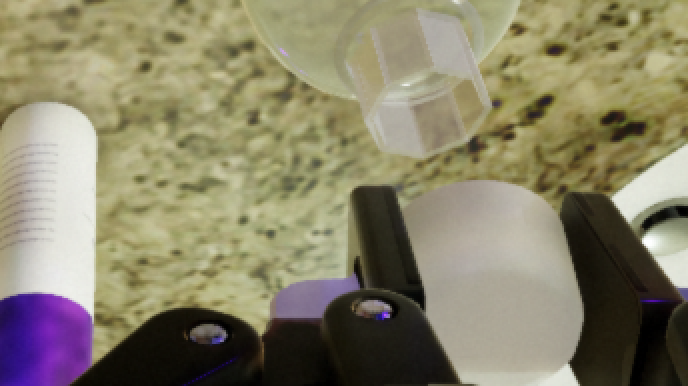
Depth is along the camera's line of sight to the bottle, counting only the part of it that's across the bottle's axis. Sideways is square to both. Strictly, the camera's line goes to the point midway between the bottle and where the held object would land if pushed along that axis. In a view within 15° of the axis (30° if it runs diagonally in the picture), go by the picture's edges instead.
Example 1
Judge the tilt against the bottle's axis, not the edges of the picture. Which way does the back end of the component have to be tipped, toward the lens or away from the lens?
Away from the lens
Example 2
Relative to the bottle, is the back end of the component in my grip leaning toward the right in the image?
No
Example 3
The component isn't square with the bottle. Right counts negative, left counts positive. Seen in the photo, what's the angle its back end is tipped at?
4.8°
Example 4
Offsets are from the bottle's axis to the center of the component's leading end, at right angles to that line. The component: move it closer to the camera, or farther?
Farther
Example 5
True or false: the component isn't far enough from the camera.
True
